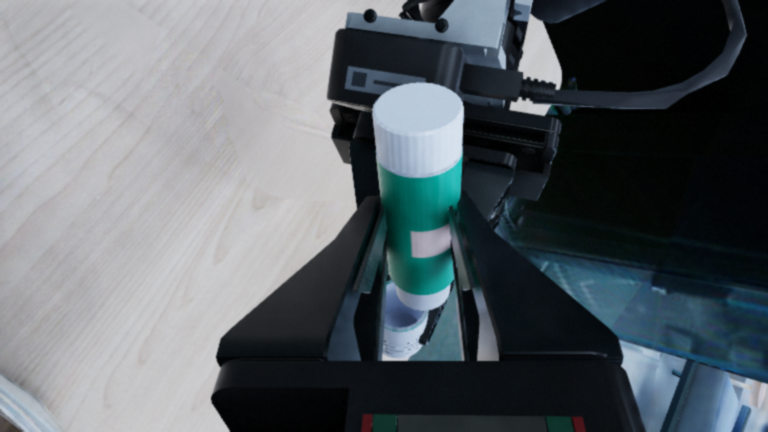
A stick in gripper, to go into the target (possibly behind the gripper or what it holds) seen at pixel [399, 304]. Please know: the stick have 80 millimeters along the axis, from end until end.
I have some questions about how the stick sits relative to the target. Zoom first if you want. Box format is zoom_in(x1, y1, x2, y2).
zoom_in(290, 80, 580, 370)
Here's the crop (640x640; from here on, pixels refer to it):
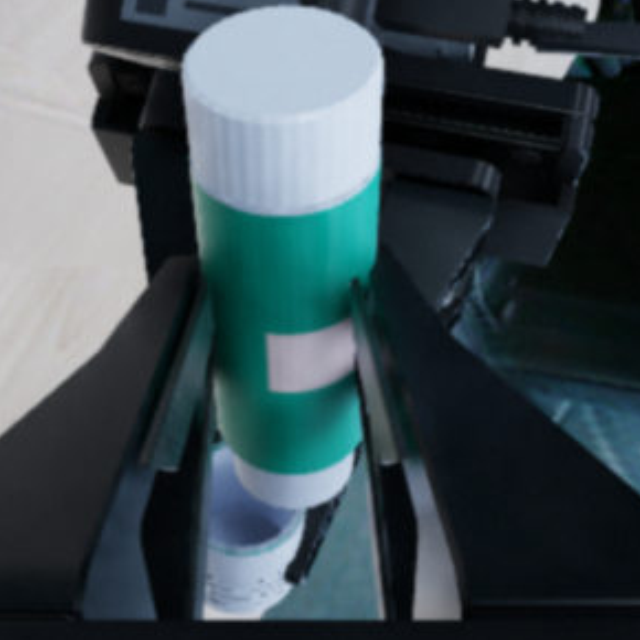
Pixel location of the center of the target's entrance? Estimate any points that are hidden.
x=241, y=494
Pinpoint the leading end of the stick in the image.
x=293, y=458
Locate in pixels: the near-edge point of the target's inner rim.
x=237, y=546
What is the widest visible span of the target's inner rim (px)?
113
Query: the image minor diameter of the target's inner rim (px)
100
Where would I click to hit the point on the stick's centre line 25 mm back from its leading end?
x=290, y=362
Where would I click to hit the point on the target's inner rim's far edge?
x=245, y=445
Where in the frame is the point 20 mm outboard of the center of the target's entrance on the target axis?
x=243, y=440
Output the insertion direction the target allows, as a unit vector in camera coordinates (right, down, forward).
[0.01, 0.61, 0.79]
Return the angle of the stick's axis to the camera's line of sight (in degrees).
35
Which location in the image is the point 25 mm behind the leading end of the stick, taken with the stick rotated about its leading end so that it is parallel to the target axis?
x=302, y=375
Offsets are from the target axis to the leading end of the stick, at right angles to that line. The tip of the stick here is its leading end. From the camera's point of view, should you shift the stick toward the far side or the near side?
The far side
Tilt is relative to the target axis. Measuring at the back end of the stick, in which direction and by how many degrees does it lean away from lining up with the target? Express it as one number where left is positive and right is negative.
+4°
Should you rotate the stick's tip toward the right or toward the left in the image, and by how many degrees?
Toward the left, 4°
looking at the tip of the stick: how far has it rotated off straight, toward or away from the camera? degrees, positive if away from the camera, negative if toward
-6°
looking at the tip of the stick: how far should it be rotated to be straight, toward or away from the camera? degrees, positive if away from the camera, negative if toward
+6°
